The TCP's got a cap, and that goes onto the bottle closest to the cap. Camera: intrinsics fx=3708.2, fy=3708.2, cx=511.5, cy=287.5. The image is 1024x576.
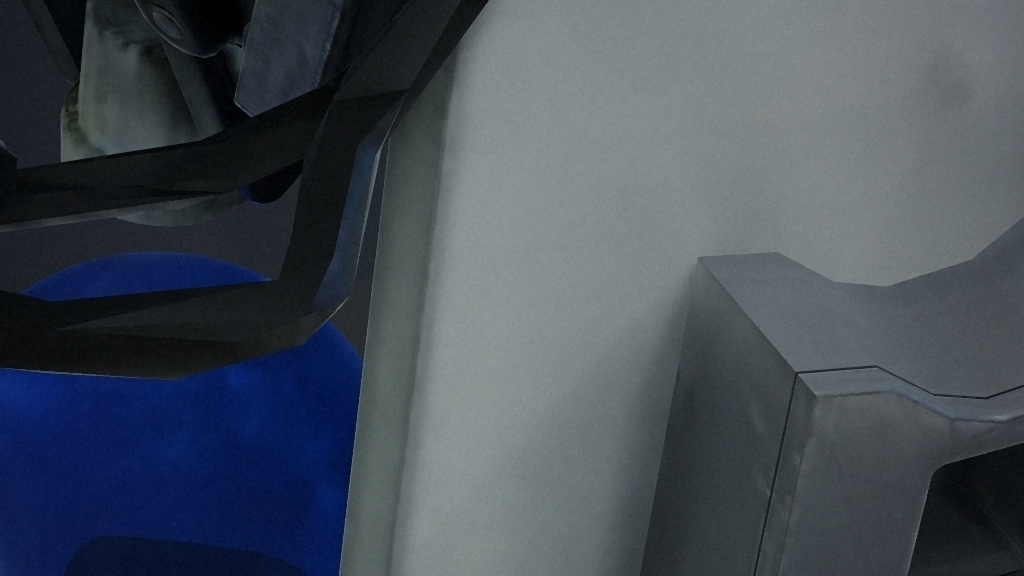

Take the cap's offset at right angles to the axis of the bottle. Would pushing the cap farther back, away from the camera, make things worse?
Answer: No
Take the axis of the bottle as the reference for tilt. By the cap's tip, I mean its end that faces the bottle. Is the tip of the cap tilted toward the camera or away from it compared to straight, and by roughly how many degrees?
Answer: Away from the camera, 4°
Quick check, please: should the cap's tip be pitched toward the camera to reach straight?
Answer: Yes
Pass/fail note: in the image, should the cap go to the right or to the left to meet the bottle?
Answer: To the right
